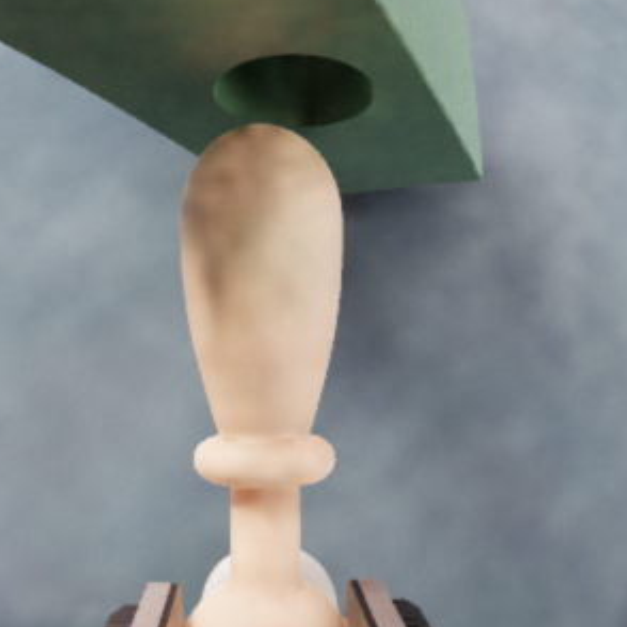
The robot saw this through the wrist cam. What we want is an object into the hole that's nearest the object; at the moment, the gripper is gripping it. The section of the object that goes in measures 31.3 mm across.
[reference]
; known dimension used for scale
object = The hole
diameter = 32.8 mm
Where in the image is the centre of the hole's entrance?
(294, 94)
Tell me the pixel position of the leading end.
(259, 126)
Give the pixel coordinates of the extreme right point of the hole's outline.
(374, 97)
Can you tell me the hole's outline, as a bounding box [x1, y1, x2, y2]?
[213, 54, 374, 127]
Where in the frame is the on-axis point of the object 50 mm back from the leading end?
(263, 375)
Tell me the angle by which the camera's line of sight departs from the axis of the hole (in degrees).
61 deg
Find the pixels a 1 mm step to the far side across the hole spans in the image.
2.2
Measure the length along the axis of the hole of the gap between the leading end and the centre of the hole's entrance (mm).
9.4 mm
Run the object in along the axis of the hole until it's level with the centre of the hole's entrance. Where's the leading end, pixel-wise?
(259, 86)
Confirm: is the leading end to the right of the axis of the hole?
no
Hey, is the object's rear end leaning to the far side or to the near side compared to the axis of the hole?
far side
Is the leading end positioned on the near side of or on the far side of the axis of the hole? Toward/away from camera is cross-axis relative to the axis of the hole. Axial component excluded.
near side
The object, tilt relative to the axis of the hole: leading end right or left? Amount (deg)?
left, 1 deg
